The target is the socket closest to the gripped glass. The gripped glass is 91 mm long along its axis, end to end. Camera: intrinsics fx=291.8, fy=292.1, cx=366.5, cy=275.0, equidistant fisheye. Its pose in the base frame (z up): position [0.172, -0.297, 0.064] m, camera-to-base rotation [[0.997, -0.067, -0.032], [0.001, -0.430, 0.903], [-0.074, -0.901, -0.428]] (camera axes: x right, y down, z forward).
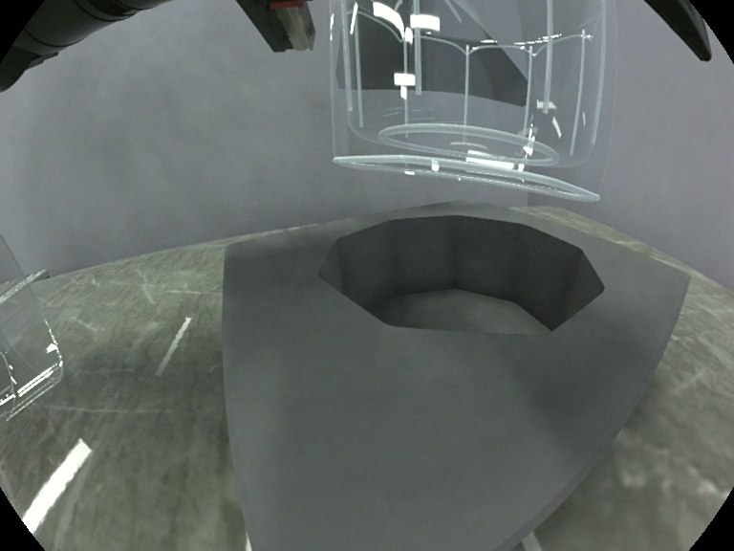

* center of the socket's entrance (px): [462, 249]
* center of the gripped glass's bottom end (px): [465, 179]
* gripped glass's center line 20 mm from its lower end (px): [471, 100]
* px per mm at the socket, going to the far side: 1.4
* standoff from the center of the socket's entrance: 18.1 mm
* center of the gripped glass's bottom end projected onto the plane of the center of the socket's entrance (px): [464, 249]
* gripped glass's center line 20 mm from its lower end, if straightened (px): [463, 97]
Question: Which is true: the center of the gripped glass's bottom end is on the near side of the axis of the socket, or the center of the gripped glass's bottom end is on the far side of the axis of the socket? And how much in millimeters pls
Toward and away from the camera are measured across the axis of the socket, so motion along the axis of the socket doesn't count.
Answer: 0.6 mm to the far side
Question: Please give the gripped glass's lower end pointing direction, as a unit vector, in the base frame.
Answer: [-0.14, -0.10, -0.98]
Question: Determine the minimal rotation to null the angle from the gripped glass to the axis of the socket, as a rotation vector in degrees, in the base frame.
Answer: [6, -8, 0]
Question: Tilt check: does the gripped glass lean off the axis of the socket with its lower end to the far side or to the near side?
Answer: near side
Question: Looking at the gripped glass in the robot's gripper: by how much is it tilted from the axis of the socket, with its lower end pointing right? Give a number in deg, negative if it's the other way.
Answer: -6
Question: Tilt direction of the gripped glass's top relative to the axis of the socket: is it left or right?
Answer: right
